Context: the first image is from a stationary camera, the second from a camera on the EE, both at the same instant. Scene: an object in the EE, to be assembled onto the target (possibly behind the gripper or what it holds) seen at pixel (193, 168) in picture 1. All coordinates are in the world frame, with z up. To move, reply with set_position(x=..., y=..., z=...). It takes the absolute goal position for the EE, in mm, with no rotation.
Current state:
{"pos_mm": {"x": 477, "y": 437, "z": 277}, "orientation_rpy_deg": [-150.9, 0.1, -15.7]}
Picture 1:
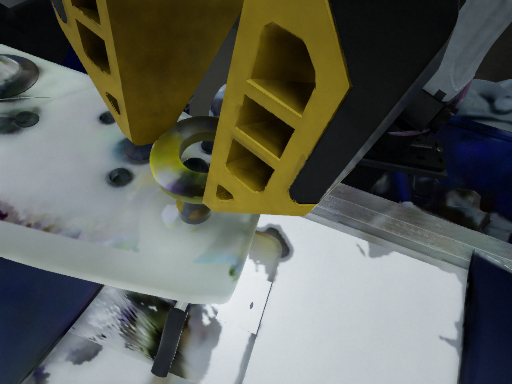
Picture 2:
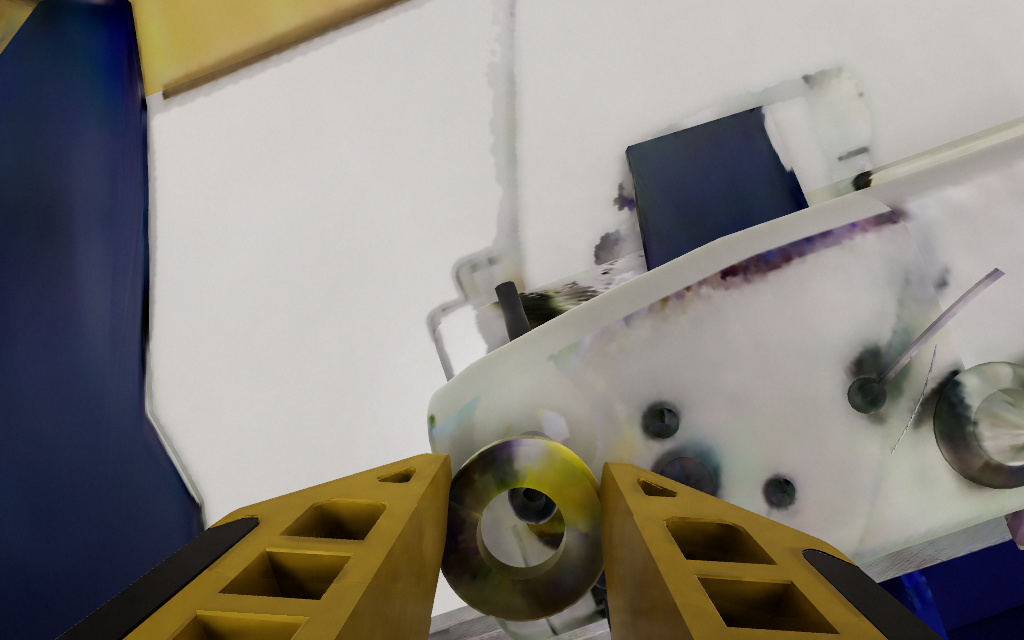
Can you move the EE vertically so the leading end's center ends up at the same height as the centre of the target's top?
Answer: set_position(x=477, y=437, z=275)
